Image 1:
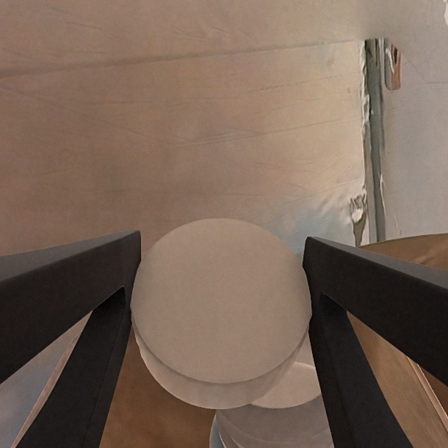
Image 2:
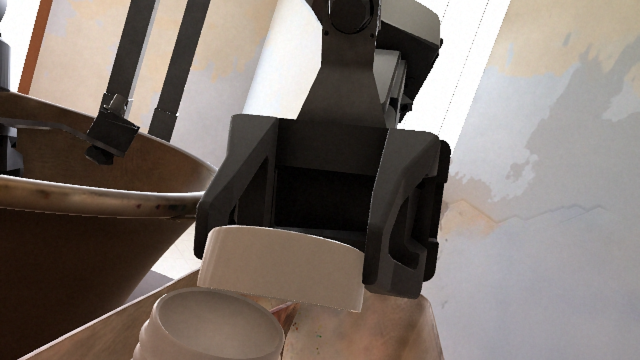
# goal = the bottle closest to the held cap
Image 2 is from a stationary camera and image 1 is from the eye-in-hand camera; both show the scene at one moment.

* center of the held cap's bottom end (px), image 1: (219, 314)
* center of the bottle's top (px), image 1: (276, 345)
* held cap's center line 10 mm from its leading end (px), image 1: (221, 293)
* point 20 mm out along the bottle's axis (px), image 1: (265, 280)
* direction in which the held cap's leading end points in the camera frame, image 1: [-0.06, 0.77, 0.64]
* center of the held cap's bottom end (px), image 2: (279, 299)
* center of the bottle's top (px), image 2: (222, 318)
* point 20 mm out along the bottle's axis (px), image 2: (245, 247)
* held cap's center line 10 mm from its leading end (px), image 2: (286, 259)
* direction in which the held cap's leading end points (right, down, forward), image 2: [-0.15, 0.94, -0.31]
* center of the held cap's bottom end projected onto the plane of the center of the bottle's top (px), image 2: (265, 339)
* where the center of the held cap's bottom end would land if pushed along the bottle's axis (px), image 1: (227, 349)
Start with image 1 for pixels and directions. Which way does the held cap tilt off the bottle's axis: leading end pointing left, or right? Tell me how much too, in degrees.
10.6° left
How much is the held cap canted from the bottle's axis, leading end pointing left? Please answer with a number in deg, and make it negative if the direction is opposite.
10.6
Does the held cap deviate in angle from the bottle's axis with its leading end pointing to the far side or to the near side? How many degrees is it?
23.7° to the far side
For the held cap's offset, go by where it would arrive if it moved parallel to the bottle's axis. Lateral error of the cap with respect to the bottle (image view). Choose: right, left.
Left
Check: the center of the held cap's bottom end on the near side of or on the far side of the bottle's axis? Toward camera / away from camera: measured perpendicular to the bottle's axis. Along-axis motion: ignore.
far side
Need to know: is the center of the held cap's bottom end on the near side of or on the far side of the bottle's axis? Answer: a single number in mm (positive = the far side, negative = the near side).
2.2
